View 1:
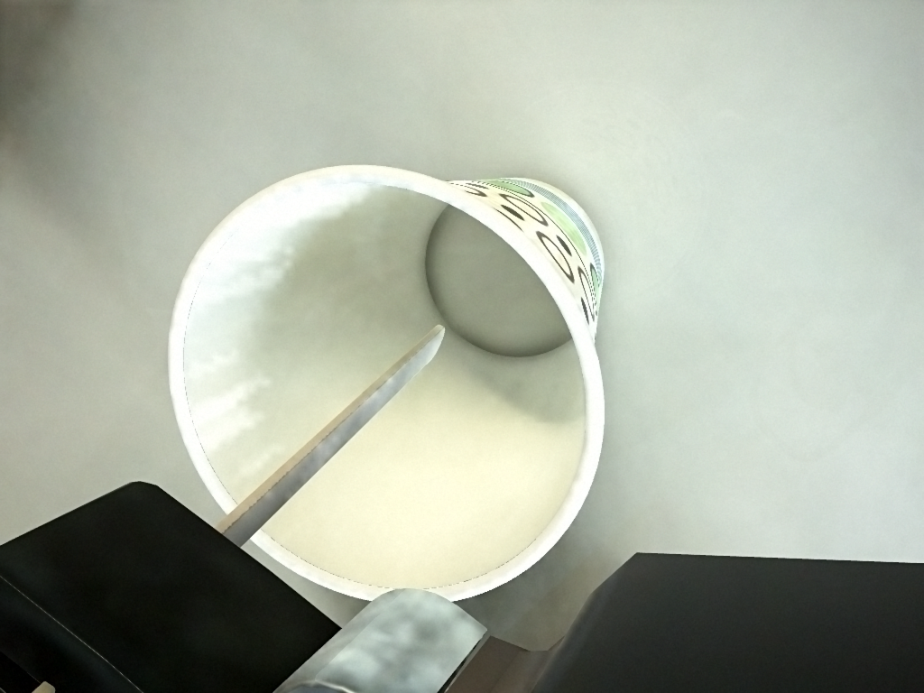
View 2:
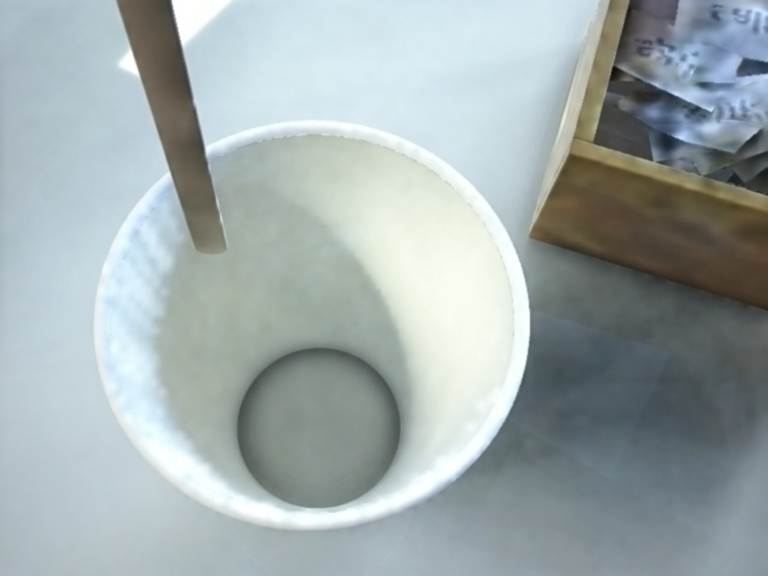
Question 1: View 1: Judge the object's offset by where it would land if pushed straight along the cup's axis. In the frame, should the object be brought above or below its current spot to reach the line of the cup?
Below

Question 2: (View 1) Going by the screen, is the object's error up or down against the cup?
The error is up on the screen.

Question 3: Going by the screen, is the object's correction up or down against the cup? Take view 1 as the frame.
The correction is down on the screen.

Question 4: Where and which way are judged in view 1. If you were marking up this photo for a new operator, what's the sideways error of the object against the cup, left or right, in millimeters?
Right, 15.5 mm

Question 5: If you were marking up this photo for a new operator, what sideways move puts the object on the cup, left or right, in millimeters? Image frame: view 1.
Left, 15.5 mm

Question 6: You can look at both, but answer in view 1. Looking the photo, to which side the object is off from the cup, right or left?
Right
